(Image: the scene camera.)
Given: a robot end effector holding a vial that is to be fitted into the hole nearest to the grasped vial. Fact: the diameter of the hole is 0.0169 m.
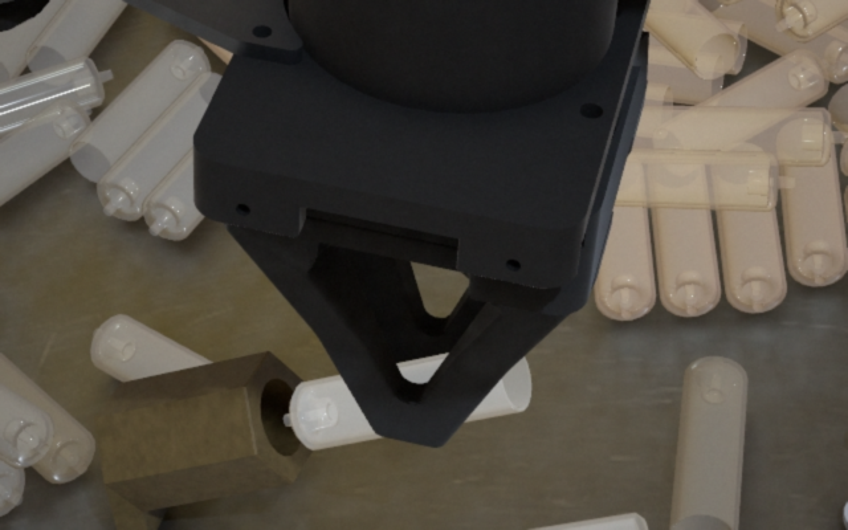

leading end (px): (286, 420)
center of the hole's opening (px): (281, 417)
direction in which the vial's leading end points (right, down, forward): [-0.87, 0.19, 0.45]
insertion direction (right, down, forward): [-0.87, 0.20, 0.45]
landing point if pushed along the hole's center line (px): (266, 424)
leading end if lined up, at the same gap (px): (301, 413)
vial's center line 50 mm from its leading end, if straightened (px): (498, 378)
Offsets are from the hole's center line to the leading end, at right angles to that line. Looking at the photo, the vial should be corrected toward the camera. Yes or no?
No
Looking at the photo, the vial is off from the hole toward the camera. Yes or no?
Yes
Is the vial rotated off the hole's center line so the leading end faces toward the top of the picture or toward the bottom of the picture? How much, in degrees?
0°
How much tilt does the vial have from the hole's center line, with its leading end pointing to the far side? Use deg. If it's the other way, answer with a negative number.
0
